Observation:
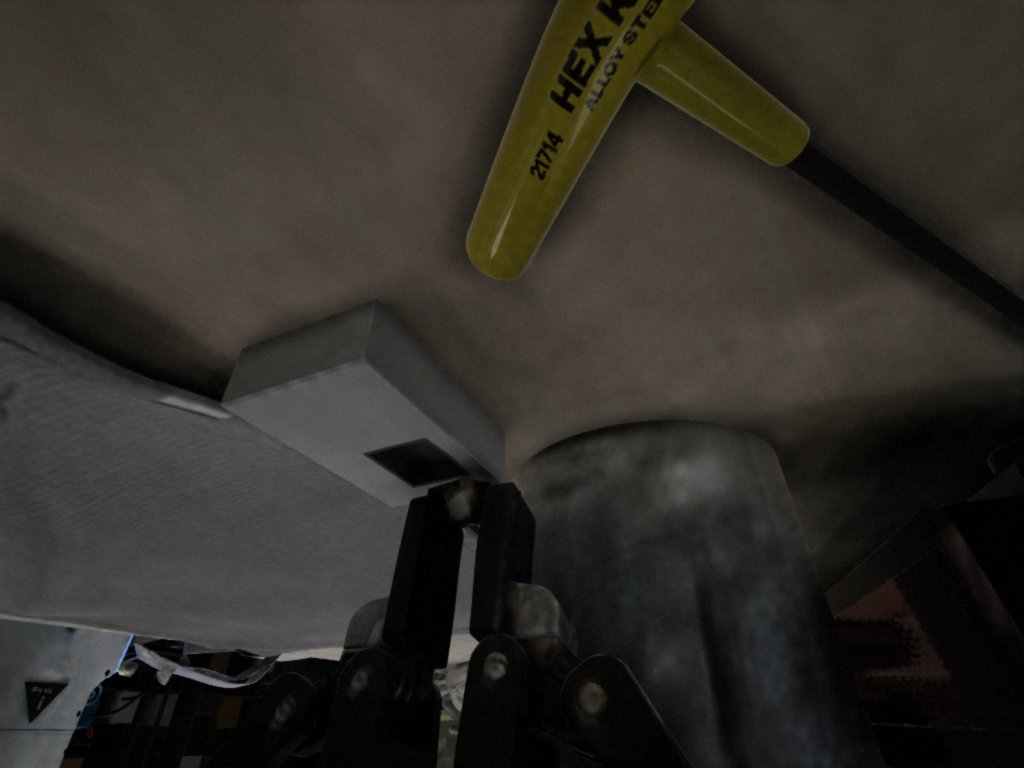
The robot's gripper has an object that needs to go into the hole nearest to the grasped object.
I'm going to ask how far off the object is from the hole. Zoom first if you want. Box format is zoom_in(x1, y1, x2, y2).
zoom_in(340, 340, 670, 670)
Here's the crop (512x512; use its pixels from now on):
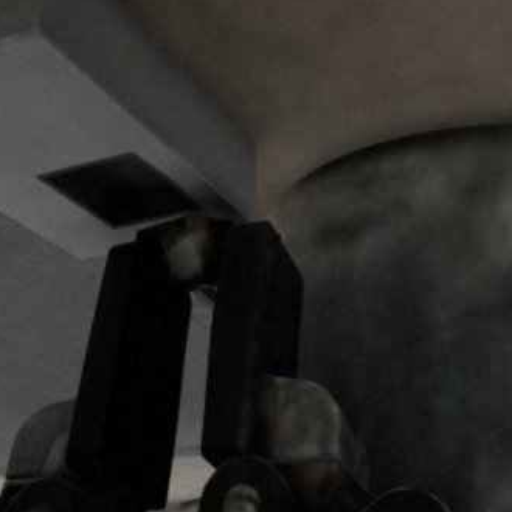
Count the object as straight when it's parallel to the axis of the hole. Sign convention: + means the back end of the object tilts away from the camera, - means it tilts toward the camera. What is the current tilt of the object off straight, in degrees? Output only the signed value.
+9
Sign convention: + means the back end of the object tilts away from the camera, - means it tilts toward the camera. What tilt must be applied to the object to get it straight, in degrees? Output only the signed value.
-9
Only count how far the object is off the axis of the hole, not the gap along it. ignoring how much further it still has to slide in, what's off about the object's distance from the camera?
it's too far
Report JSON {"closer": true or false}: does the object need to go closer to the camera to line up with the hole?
{"closer": true}
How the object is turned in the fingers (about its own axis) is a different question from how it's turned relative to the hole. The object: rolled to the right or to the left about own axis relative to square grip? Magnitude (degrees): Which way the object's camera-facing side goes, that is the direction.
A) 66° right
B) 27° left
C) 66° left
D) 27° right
B
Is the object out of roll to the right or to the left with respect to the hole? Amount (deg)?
left, 22°
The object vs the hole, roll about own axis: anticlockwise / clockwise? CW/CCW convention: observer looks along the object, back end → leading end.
anticlockwise
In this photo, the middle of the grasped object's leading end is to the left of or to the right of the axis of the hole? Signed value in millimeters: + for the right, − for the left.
16.0
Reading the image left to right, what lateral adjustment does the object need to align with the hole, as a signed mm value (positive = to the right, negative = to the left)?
-16.0 mm
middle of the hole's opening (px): (124, 193)
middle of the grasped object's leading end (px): (210, 232)
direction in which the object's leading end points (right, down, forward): [0.01, -0.89, 0.45]
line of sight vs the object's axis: 75°
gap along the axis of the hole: 5.9 mm
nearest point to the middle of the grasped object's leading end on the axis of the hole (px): (121, 223)
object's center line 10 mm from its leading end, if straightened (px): (208, 286)
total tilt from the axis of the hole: 9°
